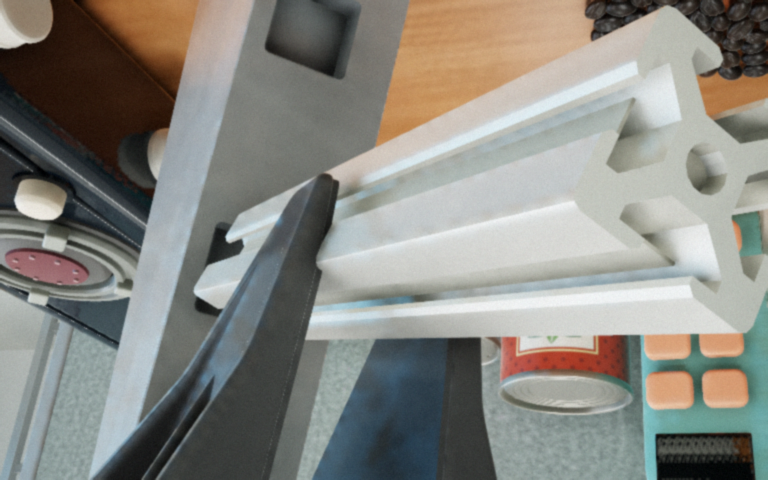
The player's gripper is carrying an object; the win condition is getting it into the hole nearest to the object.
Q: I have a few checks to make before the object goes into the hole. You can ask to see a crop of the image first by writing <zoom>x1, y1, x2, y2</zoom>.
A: <zoom>110, 90, 500, 480</zoom>
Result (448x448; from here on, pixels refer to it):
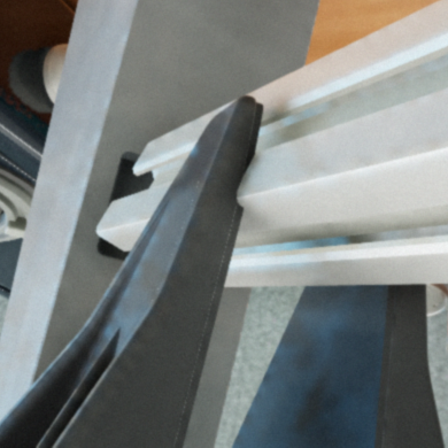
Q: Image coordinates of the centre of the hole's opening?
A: (160, 215)
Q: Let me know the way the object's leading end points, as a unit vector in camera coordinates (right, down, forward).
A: [-0.42, 0.11, 0.90]
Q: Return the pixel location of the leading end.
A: (169, 214)
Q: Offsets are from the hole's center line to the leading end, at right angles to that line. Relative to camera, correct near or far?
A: Far
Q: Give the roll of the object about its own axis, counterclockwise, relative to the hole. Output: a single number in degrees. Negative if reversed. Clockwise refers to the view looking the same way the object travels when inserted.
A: -16
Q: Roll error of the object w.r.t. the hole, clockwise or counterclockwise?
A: Clockwise
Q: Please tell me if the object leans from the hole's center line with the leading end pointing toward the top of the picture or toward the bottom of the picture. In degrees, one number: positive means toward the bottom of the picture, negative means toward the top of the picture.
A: 0
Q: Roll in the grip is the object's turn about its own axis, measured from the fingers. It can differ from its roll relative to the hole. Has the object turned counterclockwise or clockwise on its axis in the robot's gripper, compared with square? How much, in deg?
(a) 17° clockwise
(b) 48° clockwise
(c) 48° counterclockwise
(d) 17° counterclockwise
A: a
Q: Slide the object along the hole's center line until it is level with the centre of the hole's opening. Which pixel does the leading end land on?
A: (136, 221)
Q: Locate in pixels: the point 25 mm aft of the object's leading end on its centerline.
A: (211, 203)
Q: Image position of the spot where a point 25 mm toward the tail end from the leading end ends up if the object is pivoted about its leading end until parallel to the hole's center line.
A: (211, 205)
